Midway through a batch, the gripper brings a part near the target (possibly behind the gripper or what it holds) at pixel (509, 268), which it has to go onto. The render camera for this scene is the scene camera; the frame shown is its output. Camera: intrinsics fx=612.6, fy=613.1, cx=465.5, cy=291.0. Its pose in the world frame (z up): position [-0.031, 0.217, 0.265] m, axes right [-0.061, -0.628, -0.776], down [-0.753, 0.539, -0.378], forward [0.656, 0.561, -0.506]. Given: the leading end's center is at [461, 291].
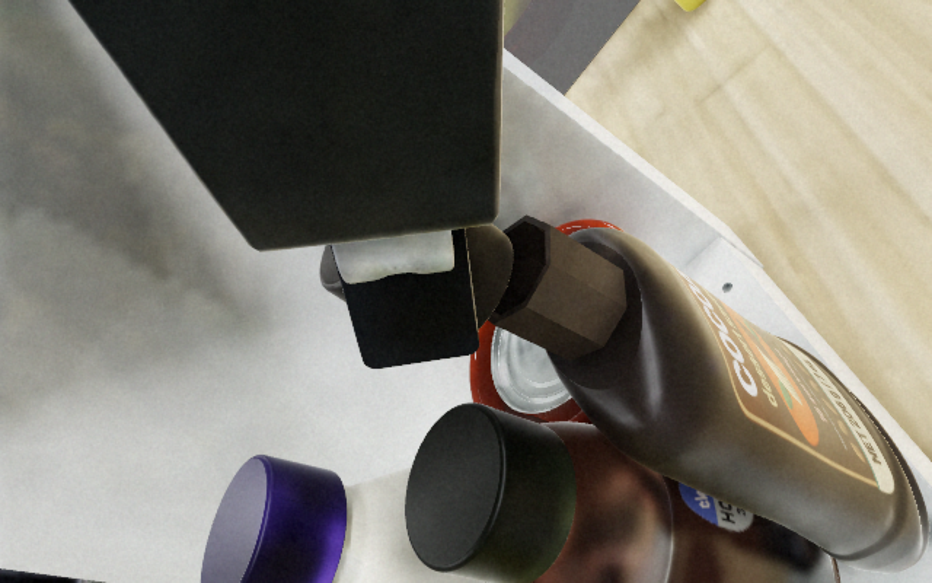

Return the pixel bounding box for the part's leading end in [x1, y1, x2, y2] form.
[414, 231, 514, 354]
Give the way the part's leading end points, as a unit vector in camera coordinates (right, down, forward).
[0.72, 0.49, 0.50]
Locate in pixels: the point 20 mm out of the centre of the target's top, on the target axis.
[434, 227]
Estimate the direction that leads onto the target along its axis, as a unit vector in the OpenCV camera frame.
[0.78, 0.38, 0.51]
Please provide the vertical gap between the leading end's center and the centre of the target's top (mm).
6.1 mm
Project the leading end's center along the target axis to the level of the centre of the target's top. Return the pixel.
[483, 301]
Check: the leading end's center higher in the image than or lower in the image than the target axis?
lower
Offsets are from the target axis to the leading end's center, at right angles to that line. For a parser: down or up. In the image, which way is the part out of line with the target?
down
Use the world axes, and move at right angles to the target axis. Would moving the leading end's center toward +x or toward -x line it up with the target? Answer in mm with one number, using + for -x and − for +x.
-3.0
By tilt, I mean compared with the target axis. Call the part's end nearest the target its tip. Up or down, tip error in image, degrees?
Down 7.2°
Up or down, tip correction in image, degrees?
Up 7.2°
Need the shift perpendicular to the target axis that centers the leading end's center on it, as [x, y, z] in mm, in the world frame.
[3.0, -9.1, 0.0]
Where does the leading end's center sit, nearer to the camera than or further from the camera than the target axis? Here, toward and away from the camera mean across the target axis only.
further
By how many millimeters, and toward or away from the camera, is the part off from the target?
3.3 mm away from the camera.
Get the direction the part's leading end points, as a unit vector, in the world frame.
[-0.09, 0.09, -0.99]
